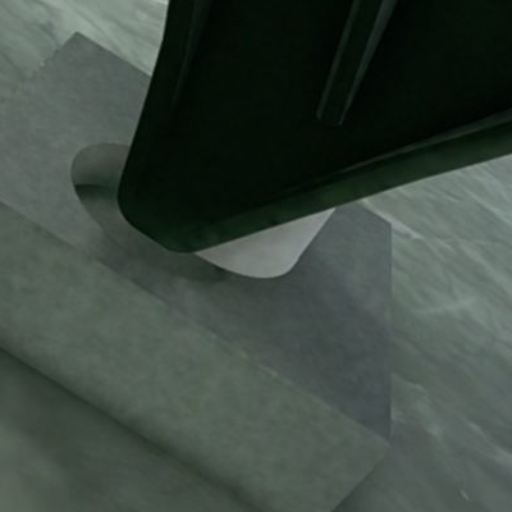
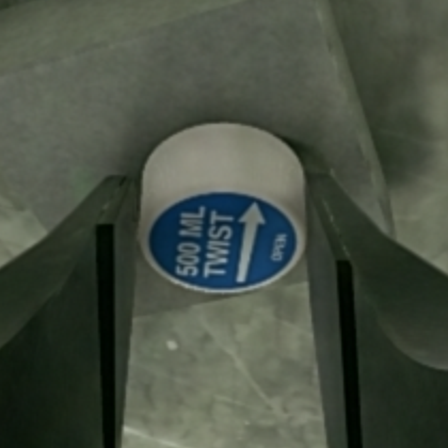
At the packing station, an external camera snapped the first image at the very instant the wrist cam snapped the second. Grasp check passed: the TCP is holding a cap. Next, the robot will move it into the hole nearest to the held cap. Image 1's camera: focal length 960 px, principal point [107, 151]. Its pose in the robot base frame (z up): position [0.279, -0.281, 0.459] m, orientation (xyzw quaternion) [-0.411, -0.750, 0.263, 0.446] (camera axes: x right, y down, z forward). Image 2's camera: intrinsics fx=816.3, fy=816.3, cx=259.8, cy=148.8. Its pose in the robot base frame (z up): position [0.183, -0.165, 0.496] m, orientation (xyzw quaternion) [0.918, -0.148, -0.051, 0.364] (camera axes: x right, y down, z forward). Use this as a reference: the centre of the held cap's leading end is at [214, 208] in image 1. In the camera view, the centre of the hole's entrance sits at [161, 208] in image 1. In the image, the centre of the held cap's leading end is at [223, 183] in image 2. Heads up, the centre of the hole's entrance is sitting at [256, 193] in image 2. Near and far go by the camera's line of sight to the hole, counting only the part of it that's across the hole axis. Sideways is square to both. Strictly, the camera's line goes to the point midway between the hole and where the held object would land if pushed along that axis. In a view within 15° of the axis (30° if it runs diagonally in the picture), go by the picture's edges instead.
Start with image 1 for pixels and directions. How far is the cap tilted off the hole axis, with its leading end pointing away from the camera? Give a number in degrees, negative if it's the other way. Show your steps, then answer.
If it were straight, the cap would be seen about 63° from end-on
It's seen about 62° from end-on
Its back end leans 63 - 62 = 1° closer to the camera, so its leading end points farther from the camera
Answer: 1
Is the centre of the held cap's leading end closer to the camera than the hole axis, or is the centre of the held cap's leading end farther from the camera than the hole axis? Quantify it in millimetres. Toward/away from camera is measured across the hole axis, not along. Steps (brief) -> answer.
Image 1: leading end at [214, 208], hole at [161, 208]
Image 2: leading end at [223, 183], hole at [256, 193]
Let g be the gap along the axis, d the offset away from image 1's camera, and s the offset to the right in image 1
s ≈ 6.7 mm
In image 1 it looks 4.5 mm out along the axis: 0.88 g + 0.48 d - 0.01 s = 4.5
In image 2 it looks -6.0 mm across the axis (right is positive): -0.98 d - 0.22 s = -6.0
Solving: g = 2.7 mm, d = 4.6 mm
Answer: 4.6 mm farther
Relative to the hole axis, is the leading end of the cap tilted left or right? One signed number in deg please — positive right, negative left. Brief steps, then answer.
Leading end at [214, 208]
10 mm back along its center line: [247, 160]
If it were straight, that would be at [247, 160]
The difference has a component of 0.3 px right
At about 6.63 px/mm, that's 0.3 / 6.63 = 0.0 mm
Its back end leans asin(0.0 / 10) = 0° that way
Answer: 0
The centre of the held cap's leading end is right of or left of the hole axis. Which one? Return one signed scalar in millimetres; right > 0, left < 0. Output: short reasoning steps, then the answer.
Leading end at [214, 208], hole at [161, 208]
Gap along the axis ≈ 2.6 mm
Pushed straight in, it lands at [205, 220]
Its miss has a component of 43.2 px right
Scale that way ≈ 6.43 px/mm
Offset = 43.2 / 6.43 = 6.7 mm
Answer: 6.7
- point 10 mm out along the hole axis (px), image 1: [194, 159]
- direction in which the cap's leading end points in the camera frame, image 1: [-0.45, 0.75, 0.48]
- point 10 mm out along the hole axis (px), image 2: [256, 232]
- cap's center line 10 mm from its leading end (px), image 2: [223, 223]
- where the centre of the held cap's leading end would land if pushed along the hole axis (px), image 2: [223, 173]
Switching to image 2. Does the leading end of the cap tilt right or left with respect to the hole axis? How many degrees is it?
1 deg left
